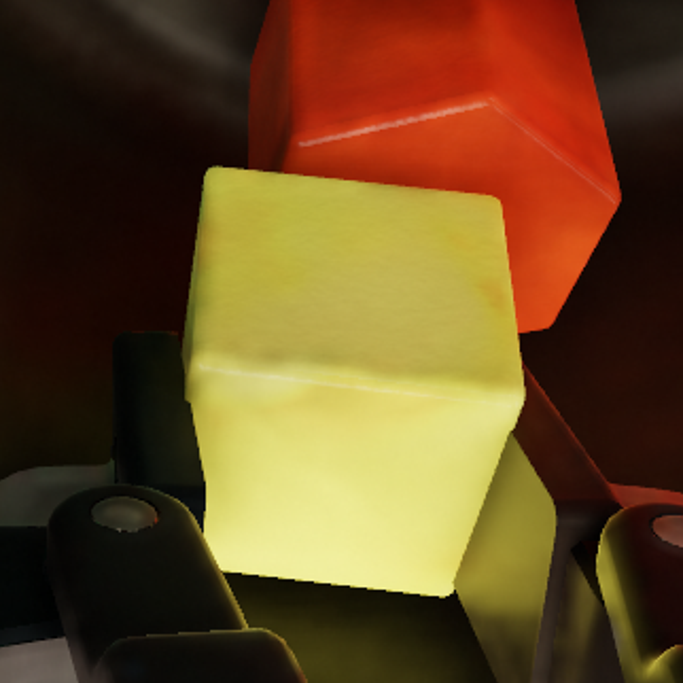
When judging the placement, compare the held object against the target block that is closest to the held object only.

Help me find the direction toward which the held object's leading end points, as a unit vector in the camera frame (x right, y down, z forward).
[0.11, -0.69, 0.72]

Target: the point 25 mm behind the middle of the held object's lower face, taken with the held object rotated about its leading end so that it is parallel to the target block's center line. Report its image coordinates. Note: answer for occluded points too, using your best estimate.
(335,468)

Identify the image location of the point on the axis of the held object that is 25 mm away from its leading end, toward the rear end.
(330,466)

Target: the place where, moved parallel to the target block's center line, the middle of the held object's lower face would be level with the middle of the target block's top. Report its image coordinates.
(327,244)

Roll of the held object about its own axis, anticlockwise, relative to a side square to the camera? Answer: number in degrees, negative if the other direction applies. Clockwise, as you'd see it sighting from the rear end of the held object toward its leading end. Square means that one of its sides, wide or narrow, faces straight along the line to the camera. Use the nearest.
-9

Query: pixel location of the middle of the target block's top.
(428,240)

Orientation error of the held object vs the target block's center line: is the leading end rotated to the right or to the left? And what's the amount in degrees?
Right, 1 degree

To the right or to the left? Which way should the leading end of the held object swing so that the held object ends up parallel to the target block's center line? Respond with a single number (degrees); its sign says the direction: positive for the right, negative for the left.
-1

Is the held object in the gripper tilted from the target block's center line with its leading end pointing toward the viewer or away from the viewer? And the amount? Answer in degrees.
Away, 1 degree

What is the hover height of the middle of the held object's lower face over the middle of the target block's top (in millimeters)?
7 mm
